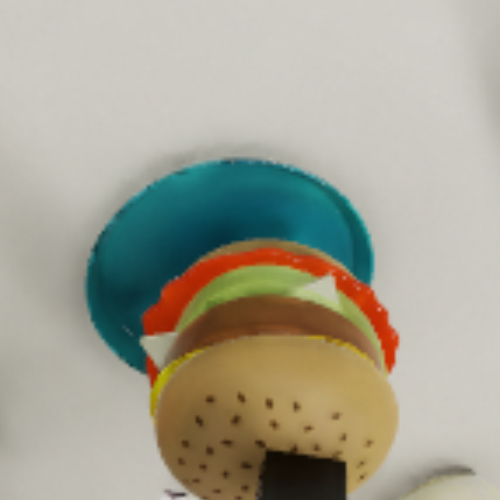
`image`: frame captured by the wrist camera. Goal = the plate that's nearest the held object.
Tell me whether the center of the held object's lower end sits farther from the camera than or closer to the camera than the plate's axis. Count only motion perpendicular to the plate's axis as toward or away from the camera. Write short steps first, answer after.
Leading end at [268, 327], plate at [232, 290]
Gap along the axis ≈ 14.5 mm
Pushed straight in, it lands at [260, 298]
Its miss has a component of 15.3 px farther from the camera
Scale that way ≈ 2.23 px/mm
Offset = 15.3 / 2.23 = 6.9 mm
Final answer: farther
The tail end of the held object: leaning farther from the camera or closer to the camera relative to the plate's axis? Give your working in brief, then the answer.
If it were straight, the held object would be seen about 44° from end-on
It's seen about 39° from end-on
Its tail end leans 44 - 39 = 5° closer to the camera, so its leading end points farther from the camera
Final answer: closer
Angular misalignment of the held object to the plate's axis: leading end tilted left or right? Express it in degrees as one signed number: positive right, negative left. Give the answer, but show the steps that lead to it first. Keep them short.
Leading end at [268, 327]
50 mm back along its center line: [272, 440]
If it were straight, that would be at [300, 445]
The difference has a component of 25.5 px left
At about 3.6 px/mm, that's 25.5 / 3.6 = 7.1 mm
Its tail end leans asin(7.1 / 50) = 8° that way, so its leading end points right
Final answer: +8
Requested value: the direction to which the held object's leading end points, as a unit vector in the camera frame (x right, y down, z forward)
[-0.03, -0.61, 0.79]
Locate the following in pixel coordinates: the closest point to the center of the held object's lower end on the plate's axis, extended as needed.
[239, 318]
